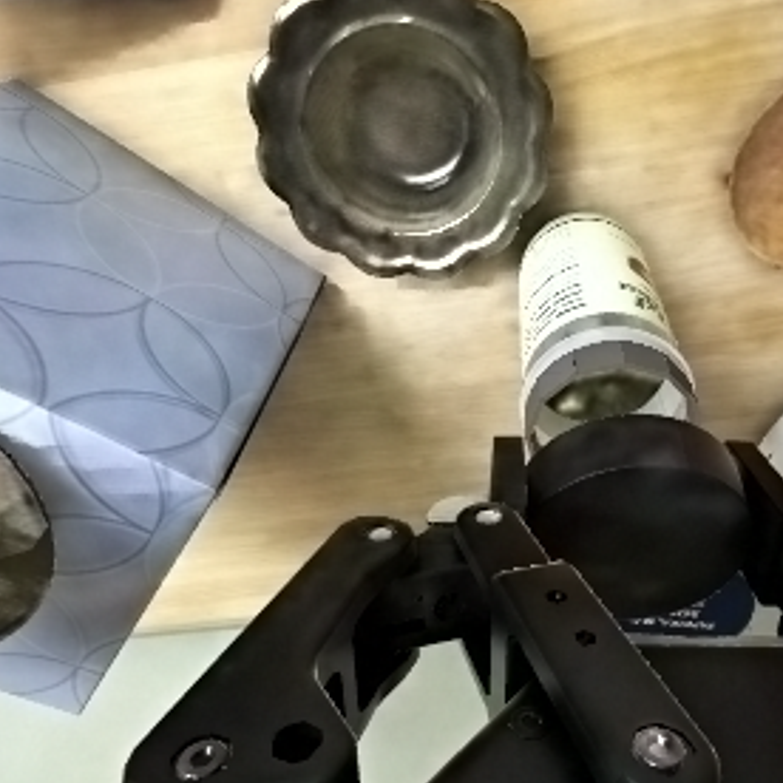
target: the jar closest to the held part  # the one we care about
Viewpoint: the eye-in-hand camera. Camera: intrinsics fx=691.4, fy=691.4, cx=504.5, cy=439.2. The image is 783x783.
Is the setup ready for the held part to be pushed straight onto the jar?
No. Tilt the held part's back end 4° toward the camera, pivoting on its leading end. Then guide it straight on.
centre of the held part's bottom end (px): (624, 499)
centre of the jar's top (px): (613, 439)
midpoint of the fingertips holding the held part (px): (615, 469)
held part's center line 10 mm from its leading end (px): (630, 533)
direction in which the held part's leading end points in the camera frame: [0.00, -0.66, 0.75]
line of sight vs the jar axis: 37°
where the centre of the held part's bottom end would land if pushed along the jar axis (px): (612, 438)
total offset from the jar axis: 0.3 mm
